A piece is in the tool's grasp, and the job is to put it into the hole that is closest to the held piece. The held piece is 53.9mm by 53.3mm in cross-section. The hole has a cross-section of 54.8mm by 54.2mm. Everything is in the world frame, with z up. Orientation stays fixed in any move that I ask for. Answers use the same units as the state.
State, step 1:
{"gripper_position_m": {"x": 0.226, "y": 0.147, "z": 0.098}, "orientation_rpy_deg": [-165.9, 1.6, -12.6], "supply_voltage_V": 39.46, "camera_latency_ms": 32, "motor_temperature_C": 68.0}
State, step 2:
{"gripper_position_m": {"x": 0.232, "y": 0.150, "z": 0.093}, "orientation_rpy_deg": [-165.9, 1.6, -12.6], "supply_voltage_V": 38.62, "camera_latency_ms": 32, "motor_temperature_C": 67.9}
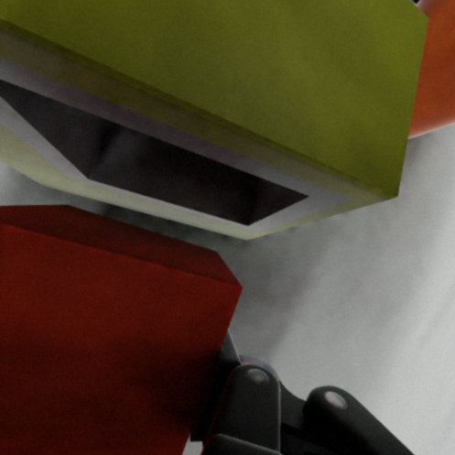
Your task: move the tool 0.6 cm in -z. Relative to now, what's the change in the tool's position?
{"x": 0.000, "y": 0.000, "z": -0.006}
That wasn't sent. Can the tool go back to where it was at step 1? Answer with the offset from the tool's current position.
{"x": -0.006, "y": -0.003, "z": 0.005}
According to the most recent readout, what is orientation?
[-165.9, 1.6, -12.6]
